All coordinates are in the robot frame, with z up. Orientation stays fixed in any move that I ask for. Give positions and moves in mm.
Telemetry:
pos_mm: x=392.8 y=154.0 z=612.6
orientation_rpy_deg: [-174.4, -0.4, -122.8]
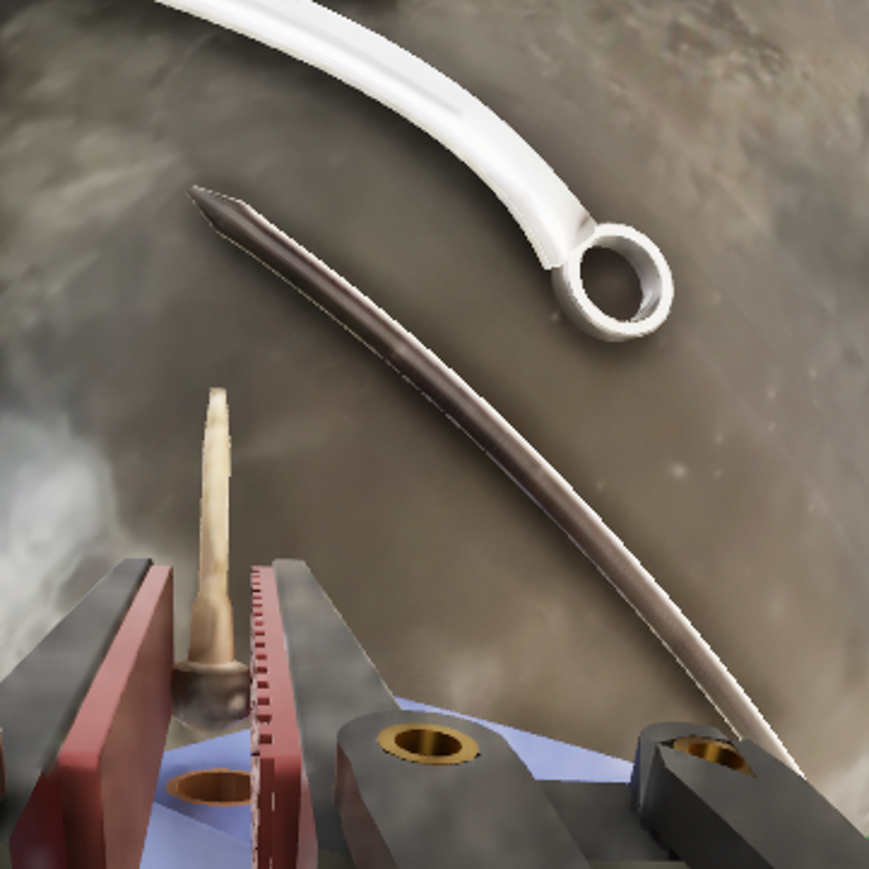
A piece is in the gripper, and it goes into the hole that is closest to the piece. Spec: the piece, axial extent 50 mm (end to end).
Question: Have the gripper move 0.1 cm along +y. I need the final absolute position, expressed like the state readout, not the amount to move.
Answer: x=392.8 y=155.0 z=612.6
